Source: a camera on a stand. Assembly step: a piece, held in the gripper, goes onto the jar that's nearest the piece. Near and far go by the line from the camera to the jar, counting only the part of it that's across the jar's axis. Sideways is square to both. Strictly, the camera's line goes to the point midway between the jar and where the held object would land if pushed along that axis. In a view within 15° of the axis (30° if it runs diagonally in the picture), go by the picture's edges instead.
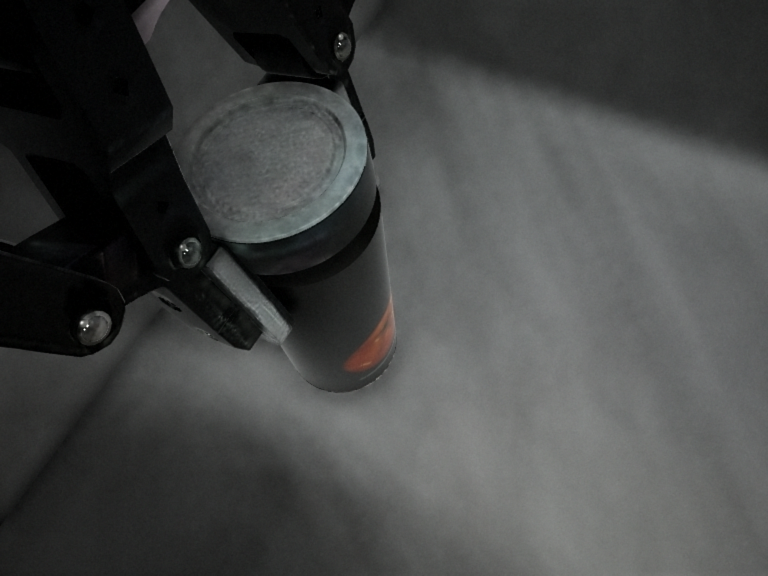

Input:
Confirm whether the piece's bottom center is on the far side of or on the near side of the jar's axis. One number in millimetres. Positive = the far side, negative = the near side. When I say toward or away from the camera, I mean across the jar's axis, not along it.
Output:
-1.5
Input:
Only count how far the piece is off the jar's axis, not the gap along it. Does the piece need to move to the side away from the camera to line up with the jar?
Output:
Yes
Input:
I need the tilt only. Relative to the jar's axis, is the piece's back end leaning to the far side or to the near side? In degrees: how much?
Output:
3 degrees to the far side
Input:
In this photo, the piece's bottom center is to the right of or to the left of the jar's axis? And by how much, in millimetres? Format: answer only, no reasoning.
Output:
0.9 mm left
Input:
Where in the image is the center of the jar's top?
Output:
(294, 209)
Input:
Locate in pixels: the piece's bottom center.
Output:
(284, 193)
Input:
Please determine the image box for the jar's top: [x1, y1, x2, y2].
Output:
[209, 141, 380, 287]
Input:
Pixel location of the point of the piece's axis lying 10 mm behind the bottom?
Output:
(270, 163)
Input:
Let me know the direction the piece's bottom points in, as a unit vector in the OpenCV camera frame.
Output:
[0.13, 0.46, 0.88]
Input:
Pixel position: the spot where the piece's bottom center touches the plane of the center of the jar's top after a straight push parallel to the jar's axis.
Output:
(292, 215)
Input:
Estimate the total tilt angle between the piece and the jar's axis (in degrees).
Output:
5
